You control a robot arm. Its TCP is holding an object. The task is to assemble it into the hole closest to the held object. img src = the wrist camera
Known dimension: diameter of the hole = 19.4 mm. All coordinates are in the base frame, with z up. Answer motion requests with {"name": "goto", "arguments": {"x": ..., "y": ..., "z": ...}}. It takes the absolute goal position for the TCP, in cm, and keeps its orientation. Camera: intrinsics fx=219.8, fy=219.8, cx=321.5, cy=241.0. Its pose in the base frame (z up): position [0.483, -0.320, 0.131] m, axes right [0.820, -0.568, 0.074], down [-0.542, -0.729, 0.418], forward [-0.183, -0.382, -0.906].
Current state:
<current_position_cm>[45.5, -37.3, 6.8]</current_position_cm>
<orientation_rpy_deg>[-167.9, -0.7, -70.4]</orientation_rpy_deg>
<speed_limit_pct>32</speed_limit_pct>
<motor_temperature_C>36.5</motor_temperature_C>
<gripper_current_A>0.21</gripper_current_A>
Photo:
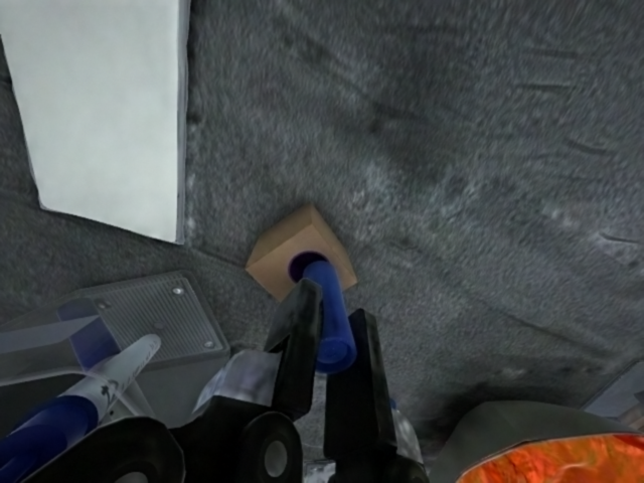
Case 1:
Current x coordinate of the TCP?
45.5

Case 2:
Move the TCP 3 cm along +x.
{"name": "goto", "arguments": {"x": 48.5, "y": -37.3, "z": 6.8}}

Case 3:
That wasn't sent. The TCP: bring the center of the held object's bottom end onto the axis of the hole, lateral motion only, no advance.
{"name": "goto", "arguments": {"x": 45.2, "y": -36.9, "z": 6.8}}
